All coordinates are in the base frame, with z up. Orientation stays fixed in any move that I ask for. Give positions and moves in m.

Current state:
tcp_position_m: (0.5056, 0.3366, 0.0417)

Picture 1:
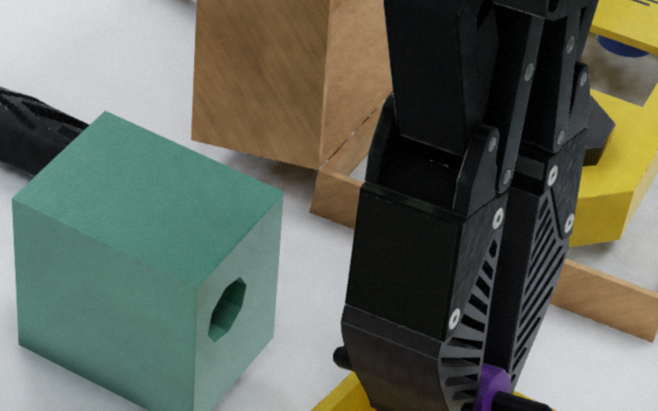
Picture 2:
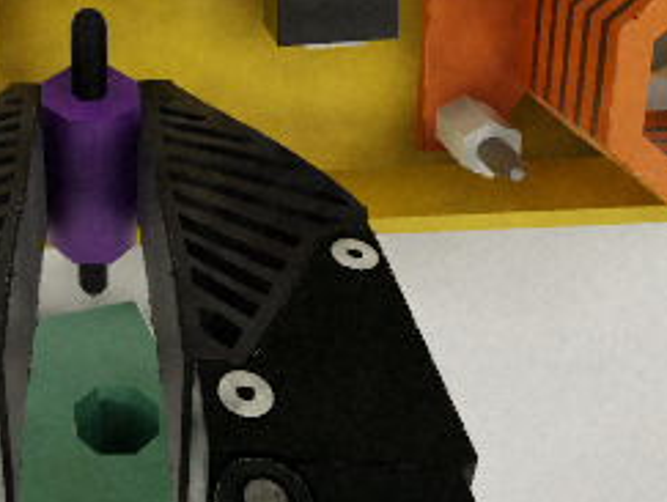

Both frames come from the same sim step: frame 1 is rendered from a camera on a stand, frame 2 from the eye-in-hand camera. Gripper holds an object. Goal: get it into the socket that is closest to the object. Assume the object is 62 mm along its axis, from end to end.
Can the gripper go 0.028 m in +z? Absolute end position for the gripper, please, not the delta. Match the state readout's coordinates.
(0.5056, 0.3366, 0.0697)
